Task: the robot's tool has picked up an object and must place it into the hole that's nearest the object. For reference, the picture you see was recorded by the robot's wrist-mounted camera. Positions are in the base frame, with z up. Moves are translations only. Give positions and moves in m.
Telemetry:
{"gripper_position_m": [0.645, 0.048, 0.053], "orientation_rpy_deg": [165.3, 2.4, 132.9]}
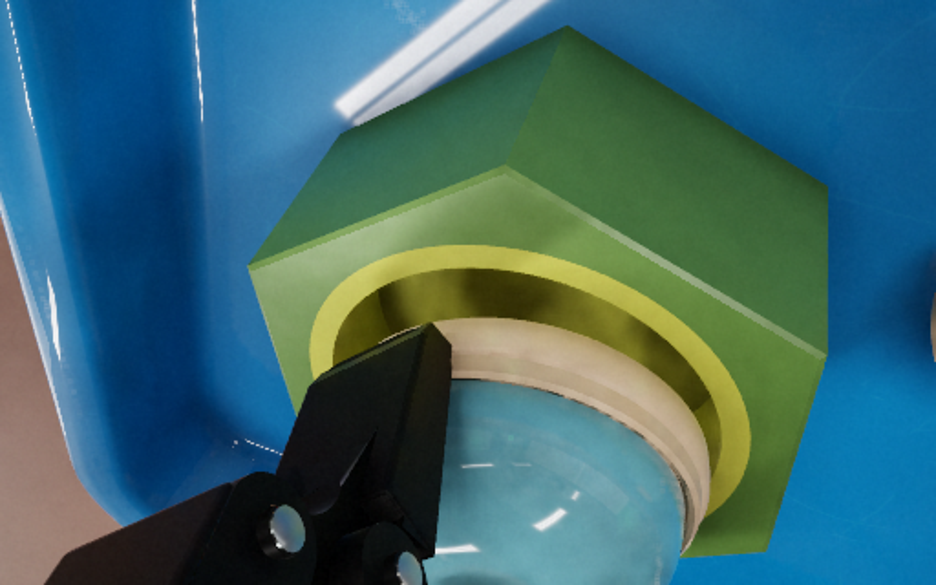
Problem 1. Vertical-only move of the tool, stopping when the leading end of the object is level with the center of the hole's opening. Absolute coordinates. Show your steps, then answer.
Now at [0.645, 0.048, 0.053]
Move by [0.000, 0.000, -0.002]
x: 0.645 + 0.000 = 0.645
y: 0.048 + 0.000 = 0.048
z: 0.053 - 0.002 = 0.051
Final answer: [0.645, 0.048, 0.051]
